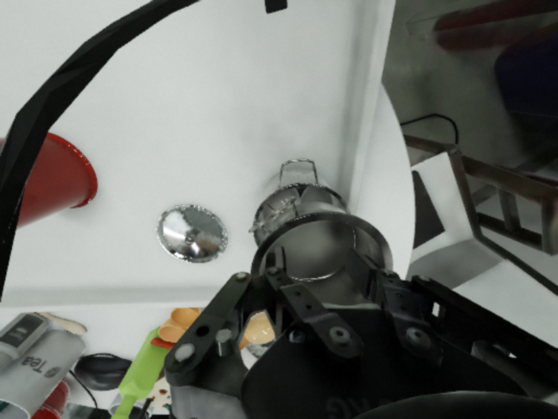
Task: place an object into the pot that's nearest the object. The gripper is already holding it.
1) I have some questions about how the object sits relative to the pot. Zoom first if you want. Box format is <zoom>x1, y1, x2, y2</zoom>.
<zoom>250, 160, 430, 340</zoom>
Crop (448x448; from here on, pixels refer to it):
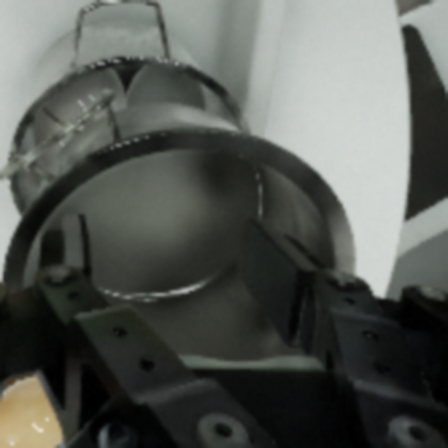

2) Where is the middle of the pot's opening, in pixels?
[131, 175]

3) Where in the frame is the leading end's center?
[152, 208]

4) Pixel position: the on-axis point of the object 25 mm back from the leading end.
[165, 250]

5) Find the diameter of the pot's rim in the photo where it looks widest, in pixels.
231 px

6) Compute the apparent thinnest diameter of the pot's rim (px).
196 px

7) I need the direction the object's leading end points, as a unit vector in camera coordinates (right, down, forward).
[-0.02, -0.37, 0.93]

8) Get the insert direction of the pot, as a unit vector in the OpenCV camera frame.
[-0.02, -0.44, 0.90]

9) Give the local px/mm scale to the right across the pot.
2.6

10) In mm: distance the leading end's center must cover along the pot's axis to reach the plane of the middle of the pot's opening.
14 mm

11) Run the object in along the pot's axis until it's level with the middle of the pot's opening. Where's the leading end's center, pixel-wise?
[146, 187]

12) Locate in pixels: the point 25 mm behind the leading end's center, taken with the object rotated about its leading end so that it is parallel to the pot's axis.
[165, 255]

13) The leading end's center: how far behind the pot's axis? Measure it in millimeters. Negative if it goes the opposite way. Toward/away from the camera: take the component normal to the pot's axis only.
7

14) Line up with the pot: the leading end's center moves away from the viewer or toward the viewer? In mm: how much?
toward, 7 mm

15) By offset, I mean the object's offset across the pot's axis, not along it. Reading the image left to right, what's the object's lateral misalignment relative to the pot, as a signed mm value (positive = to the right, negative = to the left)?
+4 mm

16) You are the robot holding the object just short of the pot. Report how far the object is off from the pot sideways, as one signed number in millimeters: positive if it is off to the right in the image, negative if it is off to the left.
+4 mm

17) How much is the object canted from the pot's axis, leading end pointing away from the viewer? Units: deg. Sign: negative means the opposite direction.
4.2
